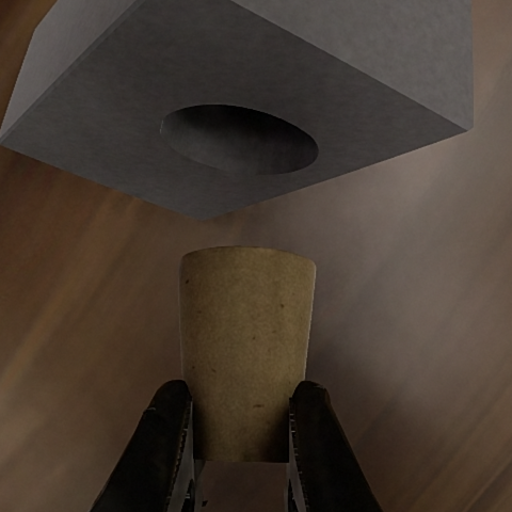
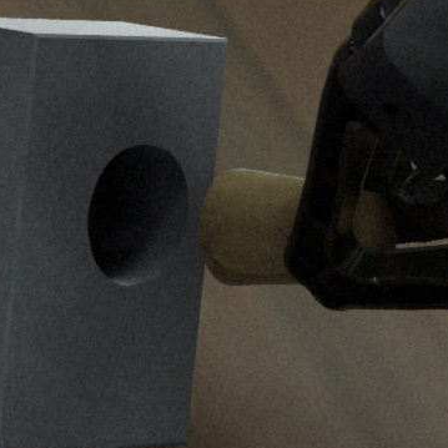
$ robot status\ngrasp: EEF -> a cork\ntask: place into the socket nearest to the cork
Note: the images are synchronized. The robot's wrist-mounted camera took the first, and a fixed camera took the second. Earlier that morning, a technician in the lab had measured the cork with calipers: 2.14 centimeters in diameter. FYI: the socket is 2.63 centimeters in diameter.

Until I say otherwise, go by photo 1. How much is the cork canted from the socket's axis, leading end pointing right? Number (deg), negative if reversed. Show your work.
Leading end at [246, 265]
30 mm back along its center line: [240, 458]
If it were straight, that would be at [217, 456]
The difference has a component of 23.2 px right
At about 6.89 px/mm, that's 23.2 / 6.89 = 3.4 mm
Its back end leans asin(3.4 / 30) = 7° that way, so its leading end points left
Final answer: -7
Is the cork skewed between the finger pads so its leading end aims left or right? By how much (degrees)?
1° right
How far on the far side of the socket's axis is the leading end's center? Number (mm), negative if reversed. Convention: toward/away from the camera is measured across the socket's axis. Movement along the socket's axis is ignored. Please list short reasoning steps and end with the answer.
Photo 1: leading end at [246, 265], socket at [238, 143]
Photo 2: leading end at [234, 226], socket at [138, 214]
Let g be the gap along the axis, d the offset away from photo 1's camera, and s the offset to the right in photo 1
s ≈ 4.5 mm
In photo 1 it looks 18.6 mm out along the axis: 0.92 g + 0.4 d - 0.01 s = 18.6
In photo 2 it looks -1.4 mm across the axis (down is positive): 0.76 d - 0.65 s = -1.4
Solving: g = 19.4 mm, d = 2.0 mm
Final answer: +2.0
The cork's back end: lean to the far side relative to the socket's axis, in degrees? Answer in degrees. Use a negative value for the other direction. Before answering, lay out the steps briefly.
If it were straight, the cork would be seen about 76° from end-on
It's seen about 74° from end-on
Its back end leans 76 - 74 = 2° to the near side, so its leading end points to the far side
Final answer: -2
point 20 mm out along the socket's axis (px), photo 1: [218, 260]
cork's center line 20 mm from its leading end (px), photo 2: [323, 233]
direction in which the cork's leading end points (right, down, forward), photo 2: [-0.74, -0.06, 0.67]
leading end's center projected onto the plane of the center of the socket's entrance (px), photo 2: [157, 210]
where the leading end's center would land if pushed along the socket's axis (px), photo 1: [264, 152]
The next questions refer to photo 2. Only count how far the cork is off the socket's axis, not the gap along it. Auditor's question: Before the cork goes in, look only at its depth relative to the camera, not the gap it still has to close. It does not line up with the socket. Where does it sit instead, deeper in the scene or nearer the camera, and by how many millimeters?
Deeper in the scene, 4.7 mm
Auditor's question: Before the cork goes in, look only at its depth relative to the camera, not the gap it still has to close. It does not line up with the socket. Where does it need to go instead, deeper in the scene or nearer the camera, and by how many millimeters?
Nearer the camera, 4.7 mm
